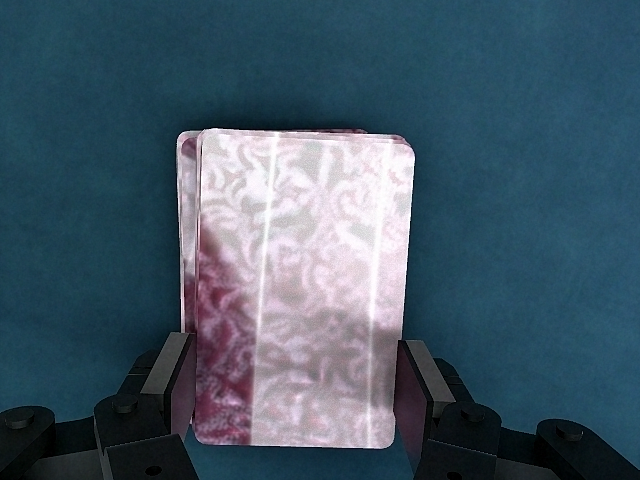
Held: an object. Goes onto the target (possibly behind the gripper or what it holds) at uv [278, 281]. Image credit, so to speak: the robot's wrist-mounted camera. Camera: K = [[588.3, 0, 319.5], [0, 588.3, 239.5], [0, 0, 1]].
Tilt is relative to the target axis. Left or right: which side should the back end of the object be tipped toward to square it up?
Right
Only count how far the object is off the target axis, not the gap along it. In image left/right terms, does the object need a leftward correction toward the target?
Yes
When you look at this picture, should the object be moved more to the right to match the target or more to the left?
left
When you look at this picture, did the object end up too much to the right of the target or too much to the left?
right
